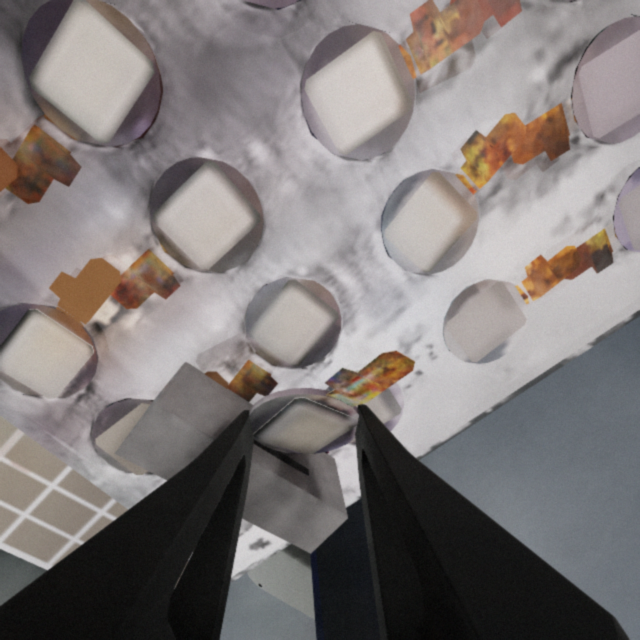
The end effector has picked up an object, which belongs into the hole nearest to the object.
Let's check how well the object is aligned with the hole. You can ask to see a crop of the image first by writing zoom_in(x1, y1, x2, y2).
zoom_in(120, 290, 390, 560)
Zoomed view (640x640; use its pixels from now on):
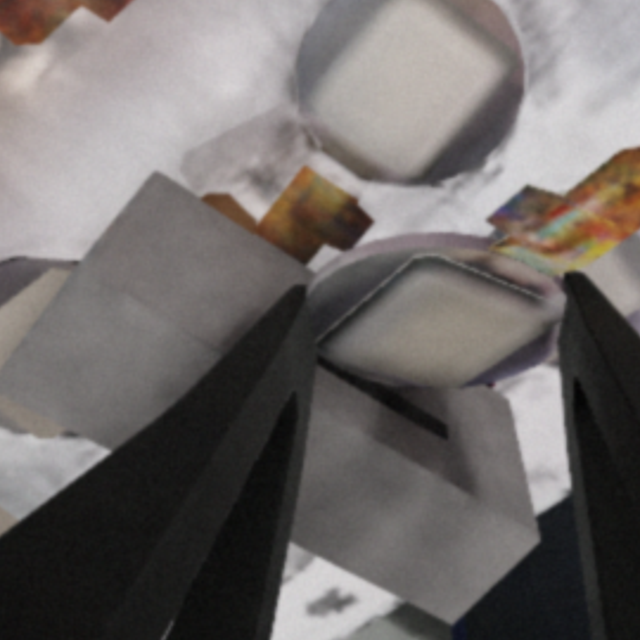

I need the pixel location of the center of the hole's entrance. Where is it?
[362, 382]

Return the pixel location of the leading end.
[370, 373]

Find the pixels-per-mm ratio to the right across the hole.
6.0

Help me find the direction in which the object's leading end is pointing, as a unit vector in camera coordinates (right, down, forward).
[-0.58, 0.60, 0.55]

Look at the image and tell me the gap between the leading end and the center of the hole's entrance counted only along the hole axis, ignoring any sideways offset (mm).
2.2 mm

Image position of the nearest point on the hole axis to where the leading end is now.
[370, 374]

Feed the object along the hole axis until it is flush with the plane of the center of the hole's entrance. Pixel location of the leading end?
[362, 381]

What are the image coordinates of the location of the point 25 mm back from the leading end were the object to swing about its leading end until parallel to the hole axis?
[466, 271]

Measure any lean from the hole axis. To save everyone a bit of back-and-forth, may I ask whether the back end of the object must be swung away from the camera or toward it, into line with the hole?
Away

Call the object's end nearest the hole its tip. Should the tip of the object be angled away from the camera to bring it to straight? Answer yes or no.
no

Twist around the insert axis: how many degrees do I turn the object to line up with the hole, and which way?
11°, clockwise

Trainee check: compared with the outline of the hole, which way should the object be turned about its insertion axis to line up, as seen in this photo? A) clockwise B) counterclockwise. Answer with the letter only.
A
